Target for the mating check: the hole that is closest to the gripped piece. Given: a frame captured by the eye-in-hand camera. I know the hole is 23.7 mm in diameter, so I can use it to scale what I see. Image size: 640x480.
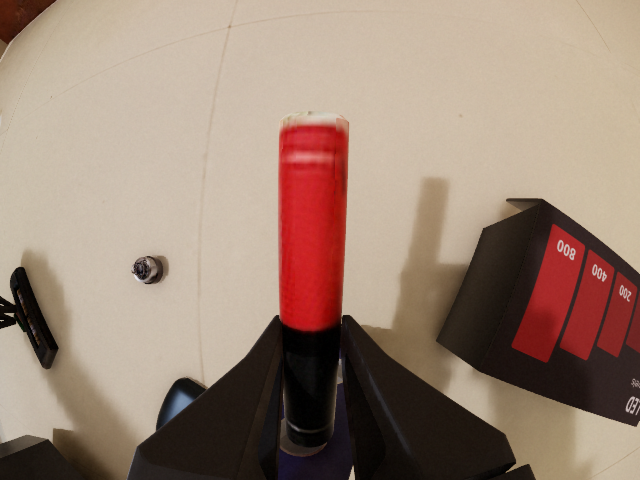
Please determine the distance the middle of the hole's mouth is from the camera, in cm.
15.0 cm
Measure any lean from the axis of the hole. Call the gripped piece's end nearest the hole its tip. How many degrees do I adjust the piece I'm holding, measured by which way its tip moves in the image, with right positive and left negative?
-4°
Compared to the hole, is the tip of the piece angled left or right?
Right.
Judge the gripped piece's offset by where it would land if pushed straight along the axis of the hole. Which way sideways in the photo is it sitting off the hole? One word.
right
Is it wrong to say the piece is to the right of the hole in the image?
No
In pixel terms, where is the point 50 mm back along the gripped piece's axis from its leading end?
[309, 349]
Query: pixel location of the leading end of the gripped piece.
[309, 431]
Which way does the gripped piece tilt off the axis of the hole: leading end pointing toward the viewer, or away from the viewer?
toward
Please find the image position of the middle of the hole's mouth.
[300, 434]
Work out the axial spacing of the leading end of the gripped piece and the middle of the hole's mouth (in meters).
0.0028 m
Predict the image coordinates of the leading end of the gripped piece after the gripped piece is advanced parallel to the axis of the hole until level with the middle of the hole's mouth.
[309, 434]
